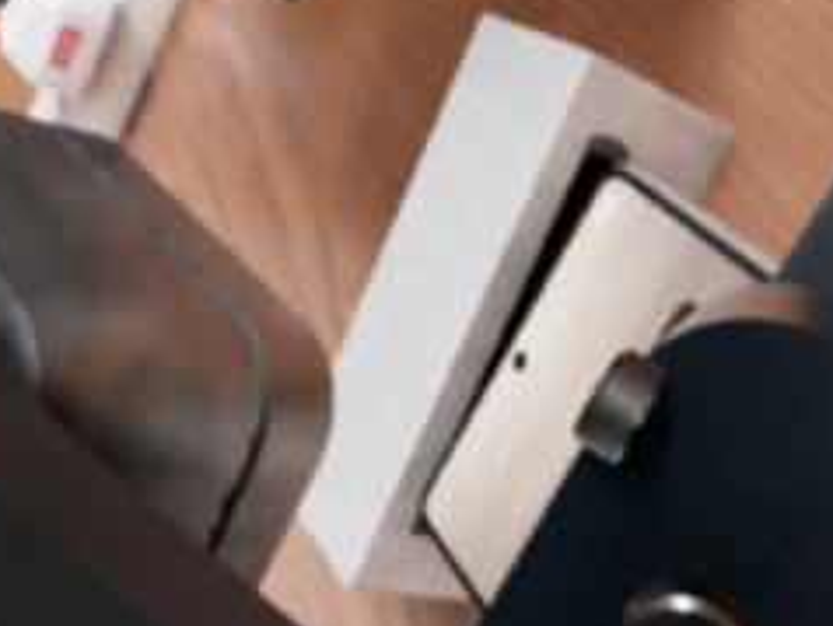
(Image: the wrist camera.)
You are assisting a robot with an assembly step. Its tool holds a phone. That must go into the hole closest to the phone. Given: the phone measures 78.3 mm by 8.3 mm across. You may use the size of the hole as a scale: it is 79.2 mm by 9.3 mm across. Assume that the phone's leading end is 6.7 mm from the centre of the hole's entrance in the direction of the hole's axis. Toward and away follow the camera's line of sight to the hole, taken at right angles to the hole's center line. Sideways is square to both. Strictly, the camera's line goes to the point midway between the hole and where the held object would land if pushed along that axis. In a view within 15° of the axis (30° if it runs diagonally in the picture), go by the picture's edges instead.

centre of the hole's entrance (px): (516, 347)
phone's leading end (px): (520, 347)
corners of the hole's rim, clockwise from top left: (587, 149), (623, 166), (453, 526), (416, 520)
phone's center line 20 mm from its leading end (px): (575, 406)
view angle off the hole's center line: 39°
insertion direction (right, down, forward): [-0.49, -0.45, 0.75]
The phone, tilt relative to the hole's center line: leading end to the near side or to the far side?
near side
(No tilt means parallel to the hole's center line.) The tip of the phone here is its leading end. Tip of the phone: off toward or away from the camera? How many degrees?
Toward, 4°
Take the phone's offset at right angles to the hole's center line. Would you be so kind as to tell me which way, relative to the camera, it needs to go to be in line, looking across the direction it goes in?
Away from the camera
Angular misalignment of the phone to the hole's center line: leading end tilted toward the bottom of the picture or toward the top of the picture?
up
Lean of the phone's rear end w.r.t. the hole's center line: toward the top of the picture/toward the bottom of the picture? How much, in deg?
down, 6°
